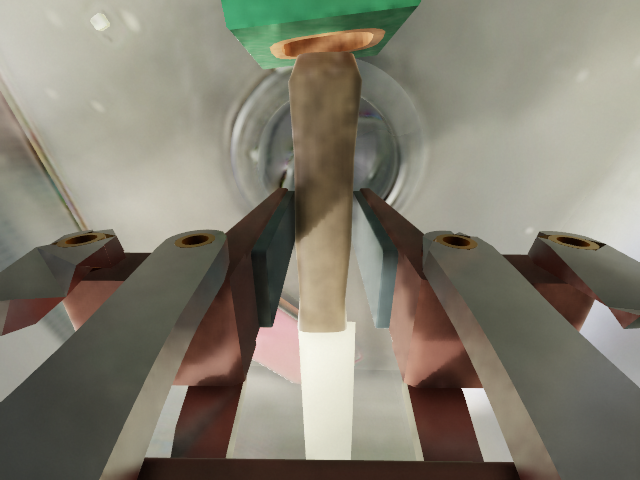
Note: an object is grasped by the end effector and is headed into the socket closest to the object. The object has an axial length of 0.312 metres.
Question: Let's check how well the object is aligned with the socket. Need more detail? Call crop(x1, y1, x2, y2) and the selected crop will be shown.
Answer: crop(160, 0, 500, 340)
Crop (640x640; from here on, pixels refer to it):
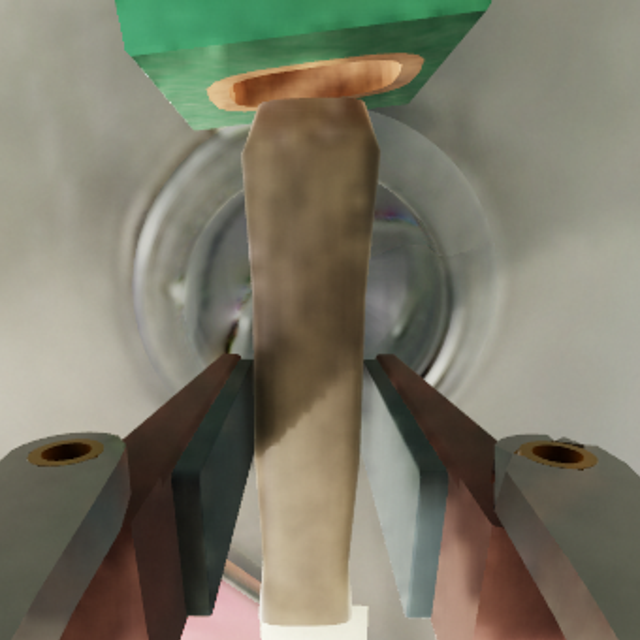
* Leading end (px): (311, 101)
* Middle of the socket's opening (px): (313, 85)
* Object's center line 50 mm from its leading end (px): (308, 385)
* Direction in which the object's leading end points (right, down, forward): [0.01, -0.94, -0.34]
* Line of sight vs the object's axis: 74°
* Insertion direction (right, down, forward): [-0.11, -0.91, -0.39]
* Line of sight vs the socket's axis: 77°
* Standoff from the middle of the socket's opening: 1.5 mm
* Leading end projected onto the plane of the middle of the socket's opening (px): (311, 91)
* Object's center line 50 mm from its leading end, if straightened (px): (335, 380)
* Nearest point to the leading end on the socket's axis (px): (314, 96)

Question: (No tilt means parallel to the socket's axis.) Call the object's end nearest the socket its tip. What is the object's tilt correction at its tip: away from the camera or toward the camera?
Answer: The tip needs 4° toward the camera.

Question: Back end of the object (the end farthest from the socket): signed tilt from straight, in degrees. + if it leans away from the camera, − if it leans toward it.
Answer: -4°

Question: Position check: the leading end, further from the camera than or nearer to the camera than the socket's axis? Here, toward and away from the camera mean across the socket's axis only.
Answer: Further

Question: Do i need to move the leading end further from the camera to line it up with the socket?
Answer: No

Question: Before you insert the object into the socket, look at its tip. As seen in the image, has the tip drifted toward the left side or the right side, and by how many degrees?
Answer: The right side, 6 degrees

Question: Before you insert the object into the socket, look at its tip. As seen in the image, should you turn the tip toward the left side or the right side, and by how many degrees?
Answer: The left side, 6 degrees
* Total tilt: 7°
